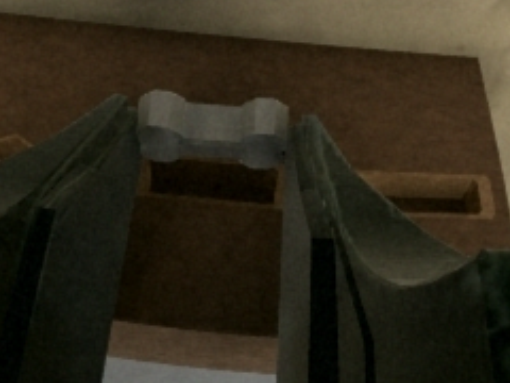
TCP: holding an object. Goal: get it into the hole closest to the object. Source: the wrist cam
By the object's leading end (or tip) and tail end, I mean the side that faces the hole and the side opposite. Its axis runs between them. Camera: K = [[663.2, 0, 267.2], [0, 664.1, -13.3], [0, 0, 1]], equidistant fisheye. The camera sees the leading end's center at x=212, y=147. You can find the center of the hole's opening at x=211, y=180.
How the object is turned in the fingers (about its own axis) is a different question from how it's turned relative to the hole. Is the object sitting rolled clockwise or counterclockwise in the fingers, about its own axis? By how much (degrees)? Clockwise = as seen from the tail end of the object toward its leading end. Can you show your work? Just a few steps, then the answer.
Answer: Across its leading end, its midline runs from x=149, y=142 to x=275, y=151
Square in the fingers, that would run from x=149, y=141 to x=275, y=152
So it's rolled about 1° counterclockwise
=> counterclockwise, 1°

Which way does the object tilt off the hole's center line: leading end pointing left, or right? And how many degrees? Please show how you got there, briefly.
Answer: Leading end at x=212, y=147
10 mm back along its center line: x=212, y=128
If it were straight, that would be at x=212, y=121
The difference has a component of 0.4 px left
At about 4.6 px/mm, that's 0.4 / 4.6 = 0.1 mm
Its tail end leans asin(0.1 / 10) = 1° that way, so its leading end points right
=> right, 1°

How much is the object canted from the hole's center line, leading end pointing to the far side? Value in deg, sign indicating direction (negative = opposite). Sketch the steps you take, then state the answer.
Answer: If it were straight, the object would be seen about 35° from end-on
It's seen about 24° from end-on
Its tail end leans 35 - 24 = 11° to the near side, so its leading end points to the far side
=> +11
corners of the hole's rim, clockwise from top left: x=149, y=155, x=278, y=168, x=277, y=204, x=142, y=191
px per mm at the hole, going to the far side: 3.4
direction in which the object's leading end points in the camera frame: [-0.08, 0.62, 0.78]
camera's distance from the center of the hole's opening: 16.7 cm
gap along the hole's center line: 15.0 mm
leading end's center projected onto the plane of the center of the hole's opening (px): x=211, y=181
